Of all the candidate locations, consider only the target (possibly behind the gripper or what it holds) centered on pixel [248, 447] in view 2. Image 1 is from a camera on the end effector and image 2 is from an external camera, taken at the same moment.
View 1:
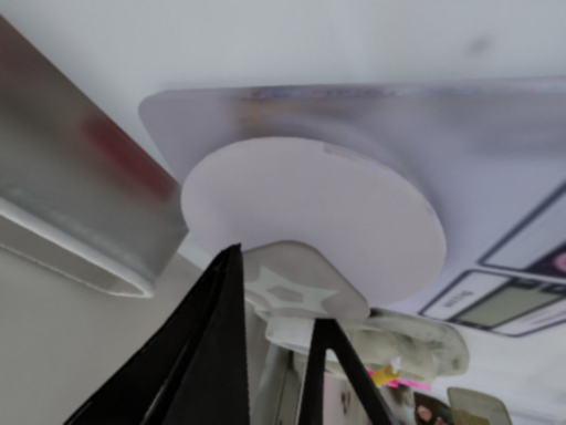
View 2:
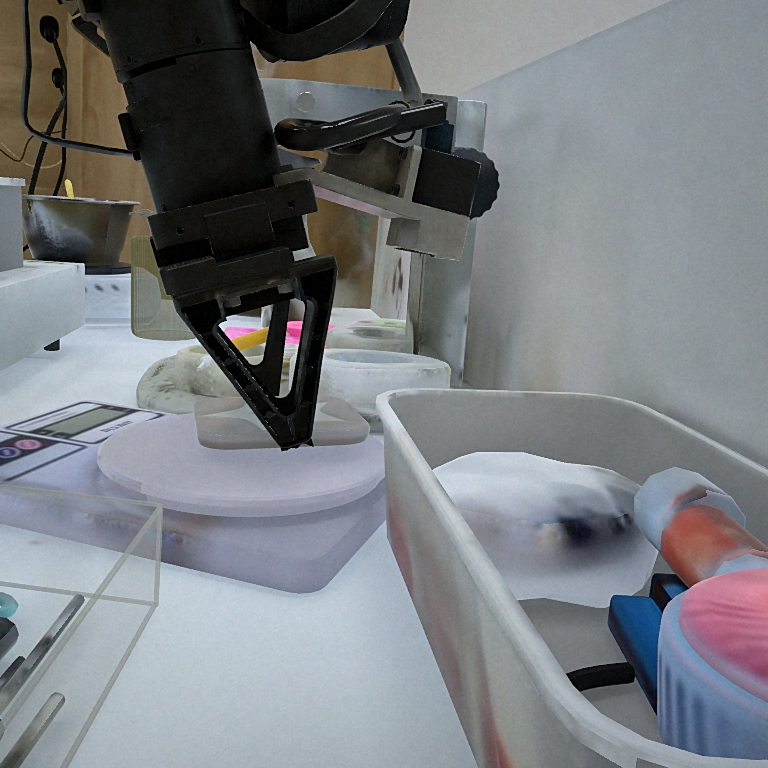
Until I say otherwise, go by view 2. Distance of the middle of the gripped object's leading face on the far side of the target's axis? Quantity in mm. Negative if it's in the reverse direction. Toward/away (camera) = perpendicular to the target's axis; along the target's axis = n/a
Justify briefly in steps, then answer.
View 2: leading end at x=277, y=426, target at x=248, y=447
View 1: leading end at x=288, y=283, target at x=292, y=258
Let g be the gap along the axis, d the offset away from view 2's camera, and s the offset to the right in view 2
s ≈ 12.6 mm
In view 2 it looks 9.7 mm out along the axis: 0.95 g + 0.3 d - 0.01 s = 9.7
In view 1 it looks 1.7 mm across the axis (right is positive): 0.61 d - 0.79 s = 1.7
Solving: g = 4.3 mm, d = 19.1 mm
=> 19.1
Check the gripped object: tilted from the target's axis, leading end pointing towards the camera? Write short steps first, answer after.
Leading end at x=277, y=426
10 mm back along its center line: x=277, y=405
If it were straight, that would be at x=278, y=405
The difference has a component of 0.2 px away from the camera
At about 0.54 px/mm, that's 0.2 / 0.54 = 0.4 mm
Its tail end leans asin(0.4 / 10) = 2° that way, so its leading end points towards the camera
=> Yes
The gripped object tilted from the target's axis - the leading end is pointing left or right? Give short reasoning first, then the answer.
Leading end at x=277, y=426
10 mm back along its center line: x=277, y=405
If it were straight, that would be at x=278, y=405
The difference has a component of 0.8 px left
At about 2.19 px/mm, that's 0.8 / 2.19 = 0.4 mm
Its tail end leans asin(0.4 / 10) = 2° that way, so its leading end points right
=> Right
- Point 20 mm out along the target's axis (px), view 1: x=281, y=296
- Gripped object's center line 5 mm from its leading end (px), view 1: x=286, y=292
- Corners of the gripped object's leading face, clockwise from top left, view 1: x=205, y=261, x=302, y=232, x=375, y=307, x=281, y=308
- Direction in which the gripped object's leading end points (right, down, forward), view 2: [-0.03, 0.98, 0.18]
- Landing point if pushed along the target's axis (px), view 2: x=277, y=435
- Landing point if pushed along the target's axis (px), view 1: x=289, y=277
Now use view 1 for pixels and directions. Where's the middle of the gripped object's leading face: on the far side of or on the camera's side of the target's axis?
Far side
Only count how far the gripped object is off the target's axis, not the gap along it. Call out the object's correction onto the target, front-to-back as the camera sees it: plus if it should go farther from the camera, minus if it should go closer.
-22.8 mm
